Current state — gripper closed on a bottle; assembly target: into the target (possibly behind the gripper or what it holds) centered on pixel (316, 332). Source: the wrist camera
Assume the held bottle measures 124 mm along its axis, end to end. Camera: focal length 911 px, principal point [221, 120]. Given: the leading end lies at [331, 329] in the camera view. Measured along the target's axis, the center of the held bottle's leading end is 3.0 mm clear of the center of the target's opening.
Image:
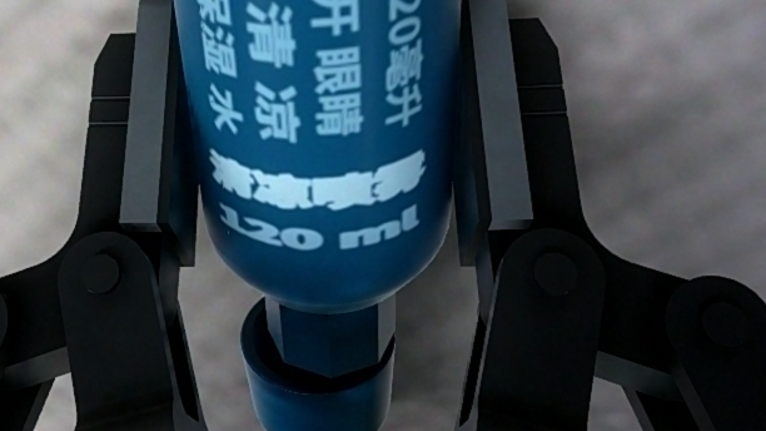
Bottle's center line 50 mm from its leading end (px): [319, 88]
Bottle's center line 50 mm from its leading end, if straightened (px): [317, 88]
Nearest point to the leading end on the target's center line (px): [316, 320]
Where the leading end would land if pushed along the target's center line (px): [331, 341]
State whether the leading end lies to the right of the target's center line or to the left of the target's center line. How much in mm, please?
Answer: Right, 2.6 mm
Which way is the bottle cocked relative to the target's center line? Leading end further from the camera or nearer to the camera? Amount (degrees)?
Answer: 0 degrees
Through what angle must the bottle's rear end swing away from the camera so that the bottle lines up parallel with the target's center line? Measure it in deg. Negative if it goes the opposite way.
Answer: 0
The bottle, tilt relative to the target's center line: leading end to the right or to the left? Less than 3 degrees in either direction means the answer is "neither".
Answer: neither
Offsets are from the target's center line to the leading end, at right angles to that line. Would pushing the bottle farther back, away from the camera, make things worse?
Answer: No
